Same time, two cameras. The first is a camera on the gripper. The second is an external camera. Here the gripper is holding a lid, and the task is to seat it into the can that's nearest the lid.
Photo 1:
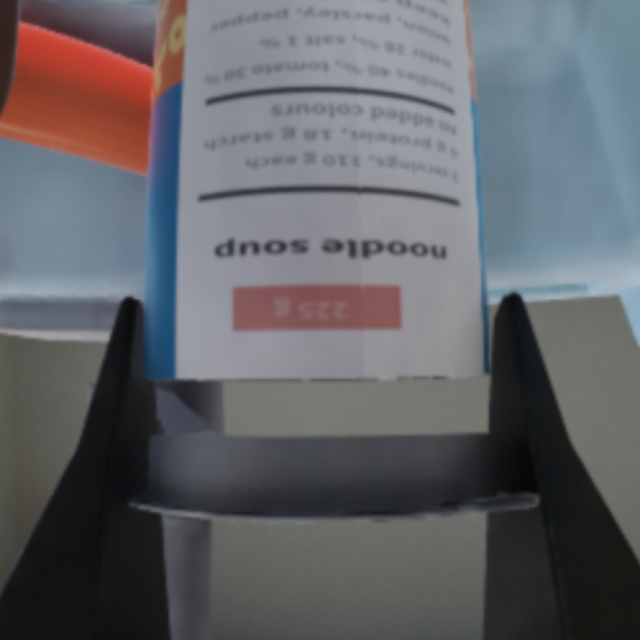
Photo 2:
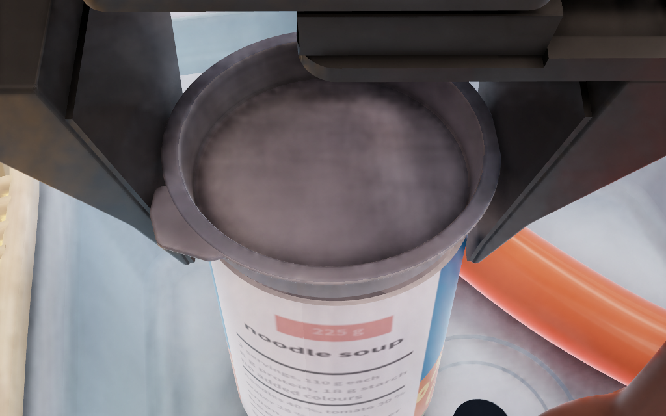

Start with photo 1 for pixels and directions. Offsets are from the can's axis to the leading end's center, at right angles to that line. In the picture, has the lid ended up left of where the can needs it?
No
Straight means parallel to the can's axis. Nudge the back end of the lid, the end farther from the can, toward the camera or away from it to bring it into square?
Away from it
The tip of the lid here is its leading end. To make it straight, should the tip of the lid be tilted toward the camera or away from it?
The tip should be tilted 5.1° toward the camera.
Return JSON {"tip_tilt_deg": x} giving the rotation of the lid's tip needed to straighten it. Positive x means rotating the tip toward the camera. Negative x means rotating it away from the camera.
{"tip_tilt_deg": 5.1}
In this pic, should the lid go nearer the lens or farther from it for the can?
Farther
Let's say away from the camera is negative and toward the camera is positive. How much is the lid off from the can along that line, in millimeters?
+5 mm
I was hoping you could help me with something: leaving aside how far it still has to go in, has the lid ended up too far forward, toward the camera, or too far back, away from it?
forward
